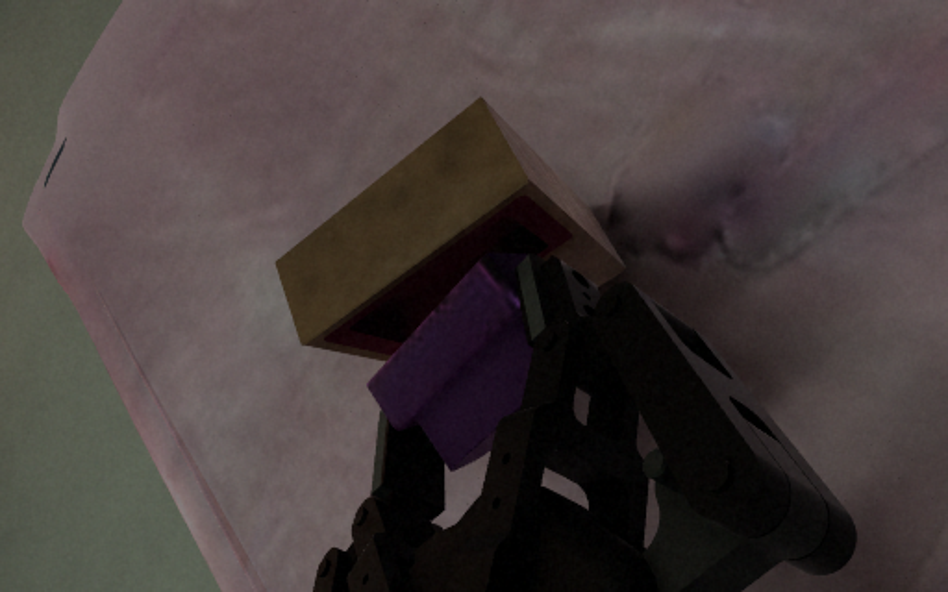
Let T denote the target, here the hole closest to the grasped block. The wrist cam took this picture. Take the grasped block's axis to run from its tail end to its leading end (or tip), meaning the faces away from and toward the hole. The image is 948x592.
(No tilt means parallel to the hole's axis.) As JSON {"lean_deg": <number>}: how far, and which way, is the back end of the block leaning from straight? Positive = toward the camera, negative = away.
{"lean_deg": -4.5}
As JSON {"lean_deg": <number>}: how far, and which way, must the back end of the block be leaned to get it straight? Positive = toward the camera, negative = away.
{"lean_deg": 4.5}
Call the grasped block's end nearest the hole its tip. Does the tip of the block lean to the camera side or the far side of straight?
It leans to the camera side, by 4.5°.
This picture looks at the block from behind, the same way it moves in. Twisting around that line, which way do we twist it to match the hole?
Clockwise.
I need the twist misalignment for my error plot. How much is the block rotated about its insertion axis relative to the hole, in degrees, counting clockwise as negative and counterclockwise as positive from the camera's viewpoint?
11.0°
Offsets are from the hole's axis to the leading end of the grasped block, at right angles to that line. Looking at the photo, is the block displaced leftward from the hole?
Yes
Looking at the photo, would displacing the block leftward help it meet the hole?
No
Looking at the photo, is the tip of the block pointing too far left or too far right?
It's pointing too far left.
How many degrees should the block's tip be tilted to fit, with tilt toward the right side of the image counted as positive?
11.3°
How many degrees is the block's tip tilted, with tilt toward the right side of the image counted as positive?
-11.3°
